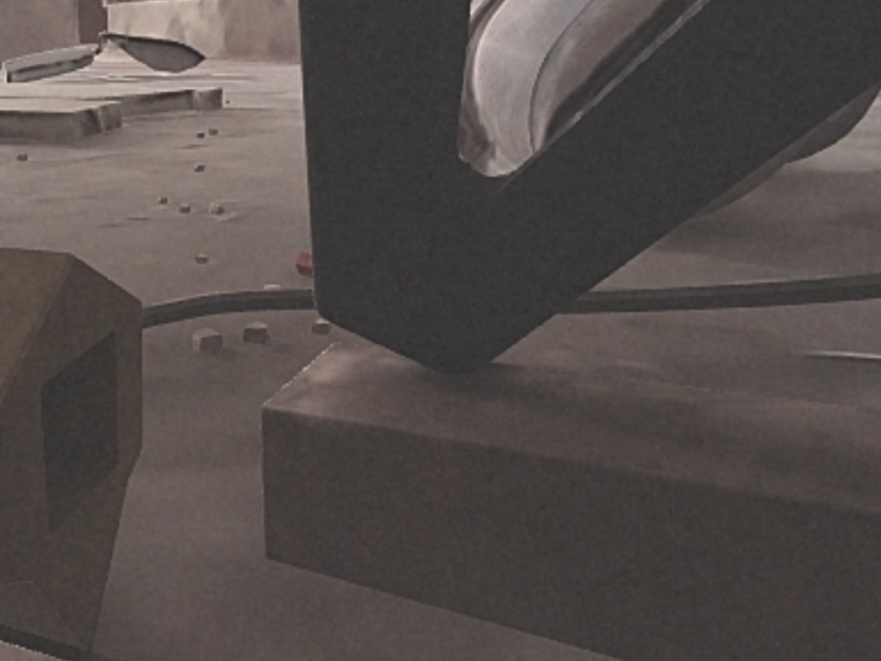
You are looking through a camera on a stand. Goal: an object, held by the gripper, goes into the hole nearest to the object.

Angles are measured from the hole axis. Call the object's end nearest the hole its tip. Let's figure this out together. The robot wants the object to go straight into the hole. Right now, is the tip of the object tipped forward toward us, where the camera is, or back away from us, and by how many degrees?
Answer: Back away from us, 11 degrees.
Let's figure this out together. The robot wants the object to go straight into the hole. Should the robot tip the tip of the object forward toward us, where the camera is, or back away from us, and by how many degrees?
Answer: Forward toward us, 11 degrees.
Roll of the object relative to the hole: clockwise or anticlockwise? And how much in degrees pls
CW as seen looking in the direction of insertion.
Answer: Anticlockwise, 2°
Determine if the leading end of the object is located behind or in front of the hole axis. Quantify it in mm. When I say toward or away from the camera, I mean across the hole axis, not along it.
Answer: Behind, 1.4 mm
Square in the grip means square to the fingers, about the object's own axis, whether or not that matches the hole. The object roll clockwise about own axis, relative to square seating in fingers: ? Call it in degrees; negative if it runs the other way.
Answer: 0
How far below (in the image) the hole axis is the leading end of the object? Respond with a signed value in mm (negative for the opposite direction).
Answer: -1.8
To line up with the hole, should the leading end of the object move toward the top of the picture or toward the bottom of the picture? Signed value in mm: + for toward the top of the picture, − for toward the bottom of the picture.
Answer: -1.8
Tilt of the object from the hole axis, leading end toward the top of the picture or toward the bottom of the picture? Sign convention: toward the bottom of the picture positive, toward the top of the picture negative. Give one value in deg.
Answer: -2
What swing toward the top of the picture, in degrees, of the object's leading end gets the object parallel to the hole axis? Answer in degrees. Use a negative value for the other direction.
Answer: -2
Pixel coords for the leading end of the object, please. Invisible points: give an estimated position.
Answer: (297, 447)
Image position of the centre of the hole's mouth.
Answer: (83, 429)
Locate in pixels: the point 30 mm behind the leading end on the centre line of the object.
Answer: (677, 524)
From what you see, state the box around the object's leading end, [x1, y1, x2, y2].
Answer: [255, 340, 333, 559]
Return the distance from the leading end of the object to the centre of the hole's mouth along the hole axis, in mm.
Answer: 21.4 mm
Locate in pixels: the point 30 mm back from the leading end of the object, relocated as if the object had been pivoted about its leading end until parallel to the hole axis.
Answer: (675, 510)
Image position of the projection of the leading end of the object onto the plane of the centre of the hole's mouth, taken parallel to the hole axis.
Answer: (91, 413)
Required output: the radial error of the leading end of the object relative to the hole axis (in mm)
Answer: 2.3 mm
